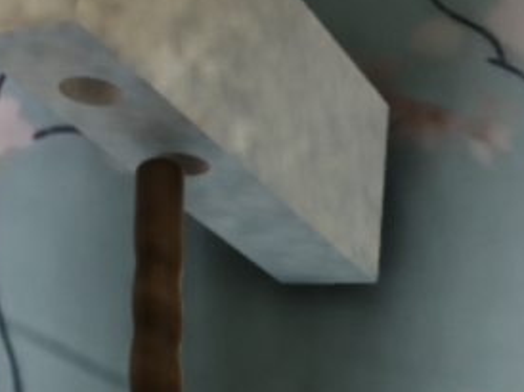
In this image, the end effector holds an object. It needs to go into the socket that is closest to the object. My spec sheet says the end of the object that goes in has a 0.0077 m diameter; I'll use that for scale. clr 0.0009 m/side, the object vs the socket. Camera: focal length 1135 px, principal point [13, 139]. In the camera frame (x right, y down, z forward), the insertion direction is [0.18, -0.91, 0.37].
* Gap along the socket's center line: 3.6 mm
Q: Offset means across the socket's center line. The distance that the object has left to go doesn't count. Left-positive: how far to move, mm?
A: -3.2 mm
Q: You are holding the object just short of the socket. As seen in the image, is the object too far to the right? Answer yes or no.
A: No
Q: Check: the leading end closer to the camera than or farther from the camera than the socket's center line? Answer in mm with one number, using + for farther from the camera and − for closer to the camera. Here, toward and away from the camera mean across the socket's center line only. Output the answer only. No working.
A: -6.1
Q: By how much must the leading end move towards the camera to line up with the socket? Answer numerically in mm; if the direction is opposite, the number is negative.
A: -6.1
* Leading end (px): [159, 168]
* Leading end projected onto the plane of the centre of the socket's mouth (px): [162, 147]
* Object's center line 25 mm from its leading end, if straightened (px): [137, 322]
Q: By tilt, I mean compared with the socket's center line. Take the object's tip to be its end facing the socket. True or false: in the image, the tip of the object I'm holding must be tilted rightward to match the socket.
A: True
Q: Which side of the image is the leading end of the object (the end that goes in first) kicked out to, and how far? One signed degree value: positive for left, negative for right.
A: 6°
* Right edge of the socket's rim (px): [210, 168]
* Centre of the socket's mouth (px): [180, 164]
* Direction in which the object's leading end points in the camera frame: [0.09, -0.82, 0.56]
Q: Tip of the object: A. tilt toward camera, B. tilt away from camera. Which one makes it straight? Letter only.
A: A
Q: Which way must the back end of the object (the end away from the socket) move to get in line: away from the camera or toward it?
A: Away from the camera
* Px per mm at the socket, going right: 6.2
